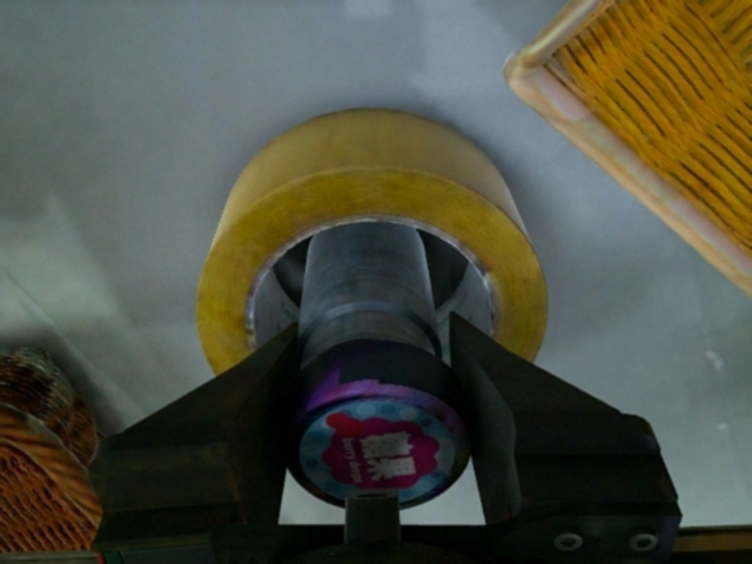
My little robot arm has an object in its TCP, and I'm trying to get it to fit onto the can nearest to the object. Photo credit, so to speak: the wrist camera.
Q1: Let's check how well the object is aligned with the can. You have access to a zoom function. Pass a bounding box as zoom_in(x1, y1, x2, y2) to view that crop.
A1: zoom_in(250, 270, 510, 530)
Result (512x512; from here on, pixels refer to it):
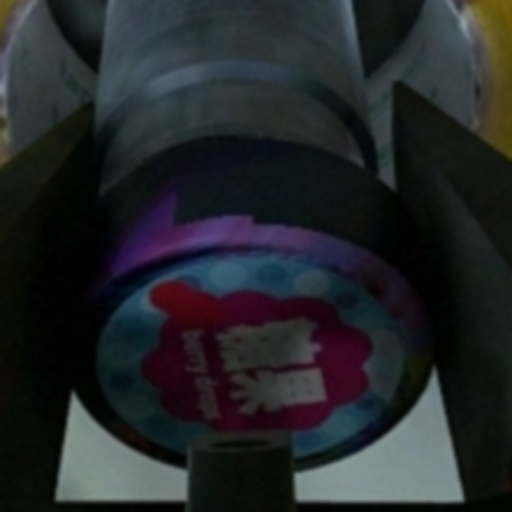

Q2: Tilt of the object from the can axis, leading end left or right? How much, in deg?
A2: right, 1°

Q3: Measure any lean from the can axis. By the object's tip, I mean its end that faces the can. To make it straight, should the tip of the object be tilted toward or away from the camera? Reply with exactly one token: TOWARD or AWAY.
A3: AWAY

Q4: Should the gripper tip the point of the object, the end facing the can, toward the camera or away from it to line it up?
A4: Away from it

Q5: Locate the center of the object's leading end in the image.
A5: (248, 270)

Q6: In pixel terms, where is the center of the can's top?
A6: (234, 244)

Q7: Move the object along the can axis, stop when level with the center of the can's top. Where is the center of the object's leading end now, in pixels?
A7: (247, 244)
